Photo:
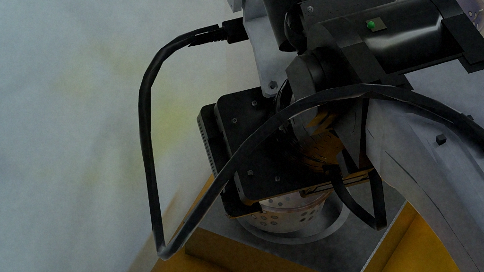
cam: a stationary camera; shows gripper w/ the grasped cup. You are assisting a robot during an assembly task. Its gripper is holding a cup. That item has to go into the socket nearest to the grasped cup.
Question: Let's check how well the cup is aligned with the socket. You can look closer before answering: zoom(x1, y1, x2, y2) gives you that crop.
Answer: zoom(160, 42, 390, 272)
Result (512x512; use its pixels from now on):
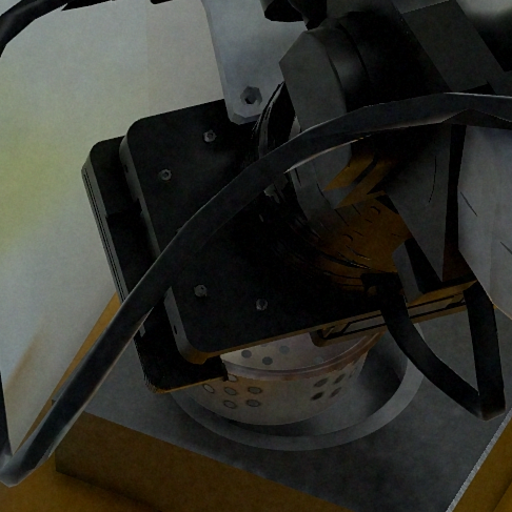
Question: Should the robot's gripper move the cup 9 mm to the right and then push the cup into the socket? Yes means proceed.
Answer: No. Tilt the cup's top 4 degrees to the left and 10 degrees further from the camera, pivoting on its lower end. Then make that move, and guide it straight in.
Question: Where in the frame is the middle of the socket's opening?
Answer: (292, 353)
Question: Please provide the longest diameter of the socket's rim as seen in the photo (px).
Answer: 230 px
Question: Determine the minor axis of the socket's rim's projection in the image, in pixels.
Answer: 163 px
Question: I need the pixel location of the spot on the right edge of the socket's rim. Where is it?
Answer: (408, 353)
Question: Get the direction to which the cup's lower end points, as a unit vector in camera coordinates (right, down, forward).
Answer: [-0.05, 0.60, 0.80]
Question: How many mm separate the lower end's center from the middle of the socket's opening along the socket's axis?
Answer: 5 mm
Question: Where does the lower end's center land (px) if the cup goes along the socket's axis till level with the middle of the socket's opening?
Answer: (263, 356)
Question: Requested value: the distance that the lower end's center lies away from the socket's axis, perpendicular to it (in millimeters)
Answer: 9 mm
